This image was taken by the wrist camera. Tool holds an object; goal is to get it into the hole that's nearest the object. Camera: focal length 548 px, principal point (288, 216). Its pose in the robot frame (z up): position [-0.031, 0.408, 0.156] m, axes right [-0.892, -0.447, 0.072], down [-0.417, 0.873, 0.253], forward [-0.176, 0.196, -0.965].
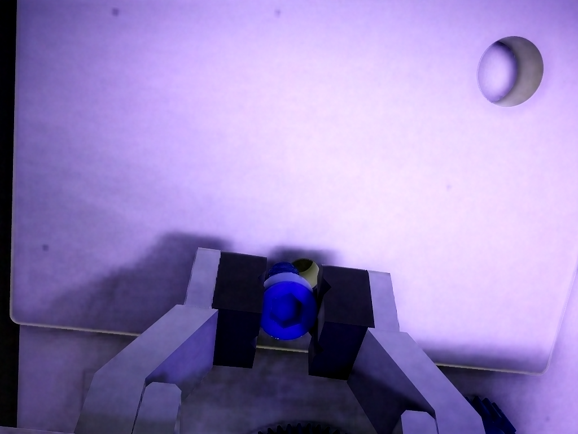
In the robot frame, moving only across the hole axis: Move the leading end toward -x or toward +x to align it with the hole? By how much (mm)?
-x, 5.1 mm
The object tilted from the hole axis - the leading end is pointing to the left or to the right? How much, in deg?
0°
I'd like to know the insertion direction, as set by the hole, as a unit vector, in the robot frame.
[0.00, 0.00, -1.00]
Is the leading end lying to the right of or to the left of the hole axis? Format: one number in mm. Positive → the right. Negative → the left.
-5.1
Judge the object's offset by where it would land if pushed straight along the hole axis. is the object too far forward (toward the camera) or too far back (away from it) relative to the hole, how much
too far forward, 1.9 mm
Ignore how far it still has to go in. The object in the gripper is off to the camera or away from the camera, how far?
To the camera, 1.9 mm.
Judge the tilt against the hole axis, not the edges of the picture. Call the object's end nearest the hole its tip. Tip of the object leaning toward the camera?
No
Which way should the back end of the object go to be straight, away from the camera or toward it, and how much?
Away from the camera, 7 degrees.
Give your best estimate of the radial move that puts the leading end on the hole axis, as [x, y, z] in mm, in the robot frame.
[-5.1, -1.7, 0.0]
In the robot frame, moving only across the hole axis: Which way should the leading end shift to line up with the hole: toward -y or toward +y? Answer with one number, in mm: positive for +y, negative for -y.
-1.7
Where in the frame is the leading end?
(283, 277)
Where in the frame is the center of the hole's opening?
(303, 275)
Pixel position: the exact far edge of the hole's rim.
(306, 290)
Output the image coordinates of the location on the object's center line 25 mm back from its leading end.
(287, 305)
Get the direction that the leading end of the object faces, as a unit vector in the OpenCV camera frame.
[-0.04, -0.13, 0.99]
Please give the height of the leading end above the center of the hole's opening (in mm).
3.3 mm
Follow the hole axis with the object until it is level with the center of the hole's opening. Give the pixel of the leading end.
(282, 272)
